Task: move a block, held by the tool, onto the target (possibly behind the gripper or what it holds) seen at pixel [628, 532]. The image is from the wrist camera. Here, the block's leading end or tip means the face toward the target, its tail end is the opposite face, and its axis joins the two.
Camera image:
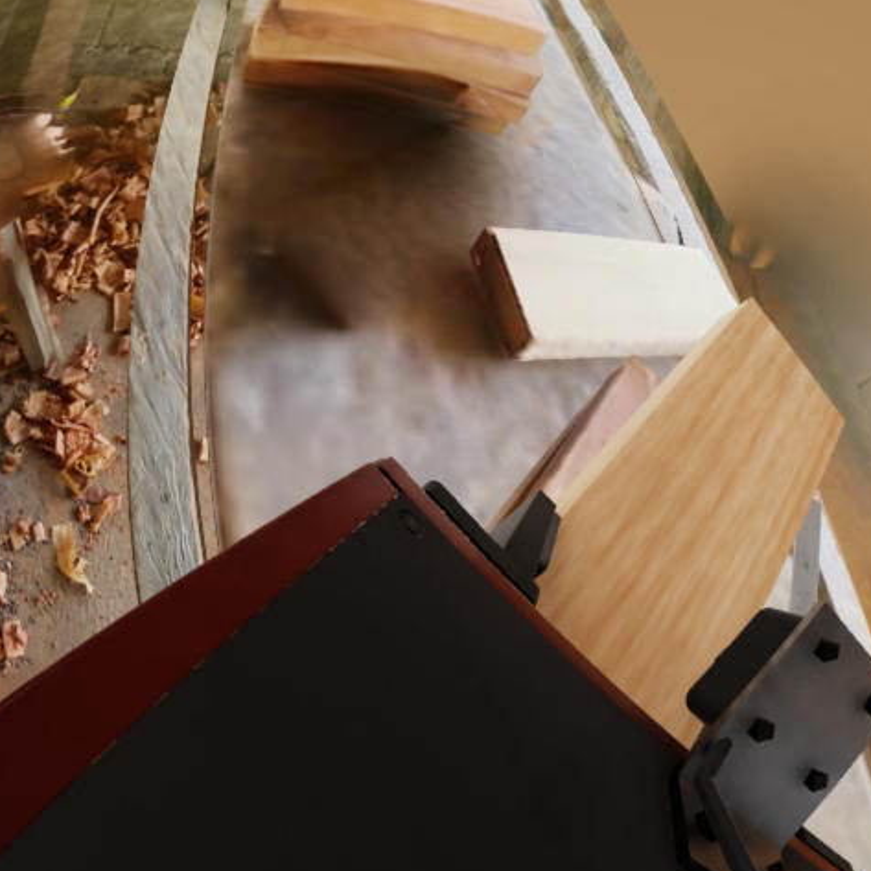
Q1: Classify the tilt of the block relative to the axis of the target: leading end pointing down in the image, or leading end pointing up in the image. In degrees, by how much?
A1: Up, 4°
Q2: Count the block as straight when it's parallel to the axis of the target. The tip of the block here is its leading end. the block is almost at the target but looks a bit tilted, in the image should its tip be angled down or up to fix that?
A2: its tip should be angled down.
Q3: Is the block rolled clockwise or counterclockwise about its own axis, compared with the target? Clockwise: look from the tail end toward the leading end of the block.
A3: Clockwise
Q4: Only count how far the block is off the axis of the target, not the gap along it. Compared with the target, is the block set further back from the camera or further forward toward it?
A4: Further forward
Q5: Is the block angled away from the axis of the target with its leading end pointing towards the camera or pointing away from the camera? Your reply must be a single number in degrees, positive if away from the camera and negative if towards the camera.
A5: 1
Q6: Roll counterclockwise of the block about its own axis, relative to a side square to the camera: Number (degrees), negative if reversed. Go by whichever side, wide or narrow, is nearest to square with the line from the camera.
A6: 26
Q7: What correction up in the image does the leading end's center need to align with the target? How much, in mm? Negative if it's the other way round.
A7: 2.7
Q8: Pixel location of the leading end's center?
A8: (677, 514)
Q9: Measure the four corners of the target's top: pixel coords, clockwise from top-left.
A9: (633, 353), (744, 456), (620, 769), (438, 649)
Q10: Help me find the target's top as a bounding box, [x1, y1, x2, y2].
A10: [438, 353, 744, 769]
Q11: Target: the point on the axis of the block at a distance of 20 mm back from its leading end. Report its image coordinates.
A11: (715, 499)
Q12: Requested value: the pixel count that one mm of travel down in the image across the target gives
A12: 2.4
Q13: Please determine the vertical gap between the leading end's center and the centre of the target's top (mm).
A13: 33.5 mm
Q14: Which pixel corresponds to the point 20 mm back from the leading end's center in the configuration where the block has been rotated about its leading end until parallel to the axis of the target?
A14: (713, 494)
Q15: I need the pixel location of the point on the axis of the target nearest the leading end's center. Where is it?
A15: (680, 504)
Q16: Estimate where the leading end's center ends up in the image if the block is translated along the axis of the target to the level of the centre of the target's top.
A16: (624, 541)
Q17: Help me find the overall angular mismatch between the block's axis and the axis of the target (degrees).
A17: 4°
